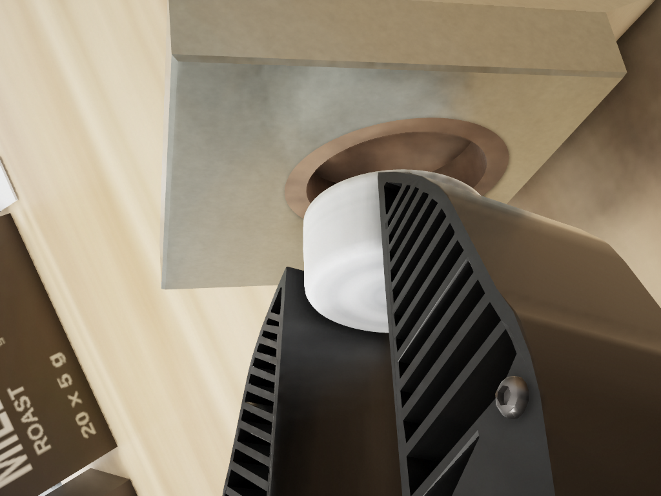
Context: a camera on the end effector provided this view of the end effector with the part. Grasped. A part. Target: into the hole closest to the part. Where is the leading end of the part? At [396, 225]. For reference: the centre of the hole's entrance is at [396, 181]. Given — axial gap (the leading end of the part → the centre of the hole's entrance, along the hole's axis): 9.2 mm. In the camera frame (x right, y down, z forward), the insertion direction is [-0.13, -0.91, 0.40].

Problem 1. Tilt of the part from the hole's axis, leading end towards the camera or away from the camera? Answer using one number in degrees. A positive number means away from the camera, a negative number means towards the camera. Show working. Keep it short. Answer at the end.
Leading end at [396, 225]
10 mm back along its center line: [398, 277]
If it were straight, that would be at [406, 280]
The difference has a component of 3.3 px towards the camera
At about 2.12 px/mm, that's 3.3 / 2.12 = 1.6 mm
Its rear end leans asin(1.6 / 10) = 9° that way, so its leading end points away from the camera
Final answer: +9

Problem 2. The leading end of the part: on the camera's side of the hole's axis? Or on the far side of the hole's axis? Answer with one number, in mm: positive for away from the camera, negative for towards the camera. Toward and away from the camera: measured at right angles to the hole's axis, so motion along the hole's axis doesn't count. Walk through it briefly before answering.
Leading end at [396, 225], hole at [396, 181]
Gap along the axis ≈ 9.2 mm
Pushed straight in, it lands at [387, 177]
Its miss has a component of 6.4 px towards the camera
Scale that way ≈ 2.67 px/mm
Offset = 6.4 / 2.67 = 2.4 mm
Final answer: -2.4

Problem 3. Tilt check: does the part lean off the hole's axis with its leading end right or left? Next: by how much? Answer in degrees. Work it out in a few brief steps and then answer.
Leading end at [396, 225]
10 mm back along its center line: [398, 277]
If it were straight, that would be at [406, 280]
The difference has a component of 7.1 px left
At about 6.19 px/mm, that's 7.1 / 6.19 = 1.1 mm
Its rear end leans asin(1.1 / 10) = 6° that way, so its leading end points right
Final answer: 6 deg right

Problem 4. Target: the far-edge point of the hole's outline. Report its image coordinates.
[402, 219]

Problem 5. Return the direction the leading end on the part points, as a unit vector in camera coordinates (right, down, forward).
[0.01, -0.86, 0.52]

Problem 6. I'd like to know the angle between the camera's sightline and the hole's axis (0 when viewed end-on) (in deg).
62

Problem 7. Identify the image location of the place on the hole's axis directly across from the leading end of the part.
[405, 229]
